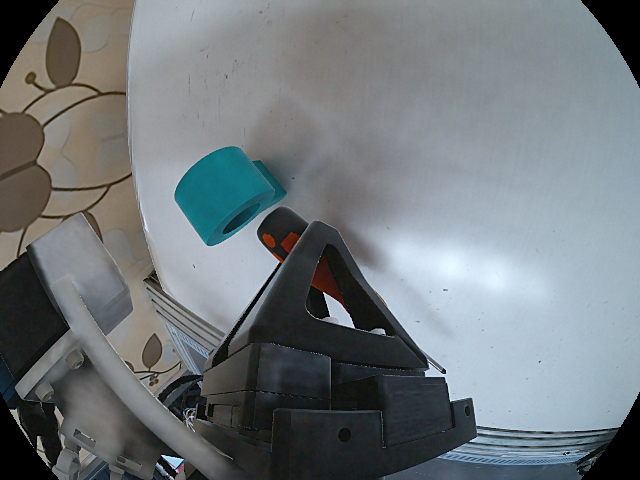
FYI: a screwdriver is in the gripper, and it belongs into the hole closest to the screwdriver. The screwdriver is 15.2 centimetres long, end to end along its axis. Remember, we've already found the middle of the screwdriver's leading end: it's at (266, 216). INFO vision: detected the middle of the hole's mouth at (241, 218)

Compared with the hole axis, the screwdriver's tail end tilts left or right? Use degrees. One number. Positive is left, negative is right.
-8
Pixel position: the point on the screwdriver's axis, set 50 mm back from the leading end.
(338, 281)
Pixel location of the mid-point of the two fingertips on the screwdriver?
(311, 243)
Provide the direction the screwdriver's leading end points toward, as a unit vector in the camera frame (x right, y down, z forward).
[-0.74, -0.67, -0.06]
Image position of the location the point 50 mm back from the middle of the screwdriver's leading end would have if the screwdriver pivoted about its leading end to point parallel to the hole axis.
(328, 291)
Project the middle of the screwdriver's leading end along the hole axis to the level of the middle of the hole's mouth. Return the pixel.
(256, 204)
